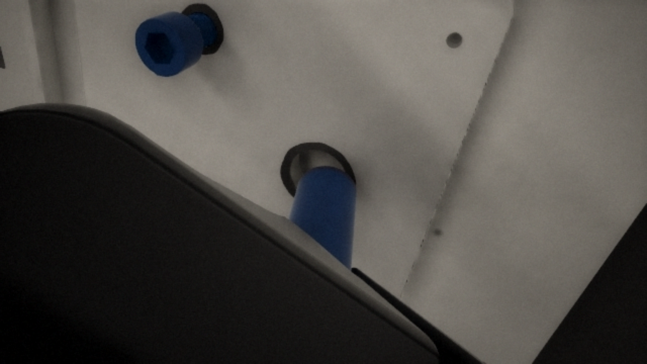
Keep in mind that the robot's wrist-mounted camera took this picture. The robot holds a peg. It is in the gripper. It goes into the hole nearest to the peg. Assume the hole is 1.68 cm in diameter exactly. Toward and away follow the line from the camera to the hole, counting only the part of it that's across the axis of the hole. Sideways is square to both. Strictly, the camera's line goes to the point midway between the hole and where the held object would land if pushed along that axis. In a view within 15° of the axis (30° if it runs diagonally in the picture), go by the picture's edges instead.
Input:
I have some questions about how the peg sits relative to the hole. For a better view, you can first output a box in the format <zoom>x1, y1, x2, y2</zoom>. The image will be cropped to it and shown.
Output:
<zoom>270, 120, 430, 280</zoom>
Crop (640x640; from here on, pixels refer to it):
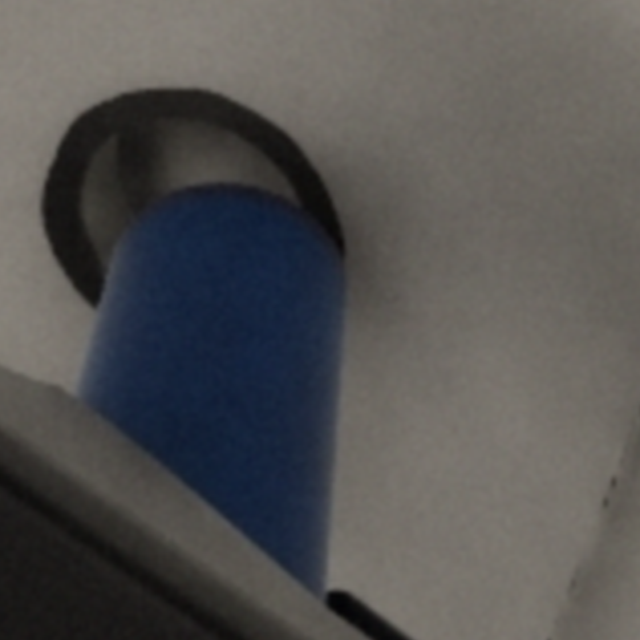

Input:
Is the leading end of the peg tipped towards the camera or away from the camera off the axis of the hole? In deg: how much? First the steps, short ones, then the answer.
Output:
Leading end at [228, 283]
20 mm back along its center line: [196, 462]
If it were straight, that would be at [128, 454]
The difference has a component of 24.8 px towards the camera
At about 12.72 px/mm, that's 24.8 / 12.72 = 1.9 mm
Its rear end leans asin(1.9 / 20) = 5° that way, so its leading end points away from the camera
=> away, 5 degrees

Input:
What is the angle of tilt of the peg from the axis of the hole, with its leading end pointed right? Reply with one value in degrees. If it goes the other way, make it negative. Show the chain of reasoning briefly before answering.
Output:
Leading end at [228, 283]
20 mm back along its center line: [196, 462]
If it were straight, that would be at [128, 454]
The difference has a component of 61.8 px right
At about 16.93 px/mm, that's 61.8 / 16.93 = 3.7 mm
Its rear end leans asin(3.7 / 20) = 11° that way, so its leading end points left
=> -11

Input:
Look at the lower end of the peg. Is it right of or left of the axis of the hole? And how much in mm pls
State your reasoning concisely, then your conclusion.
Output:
Leading end at [228, 283], hole at [191, 228]
Gap along the axis ≈ 4.2 mm
Pushed straight in, it lands at [247, 252]
Its miss has a component of 59.9 px right
Scale that way ≈ 14.3 px/mm
Offset = 59.9 / 14.3 = 4.2 mm
=> right, 4.2 mm
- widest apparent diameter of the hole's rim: 245 px
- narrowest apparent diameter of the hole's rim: 199 px
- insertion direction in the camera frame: [0.31, -0.49, 0.82]
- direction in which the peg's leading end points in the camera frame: [0.10, -0.51, 0.85]
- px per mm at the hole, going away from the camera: 11.7
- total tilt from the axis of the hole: 12 degrees
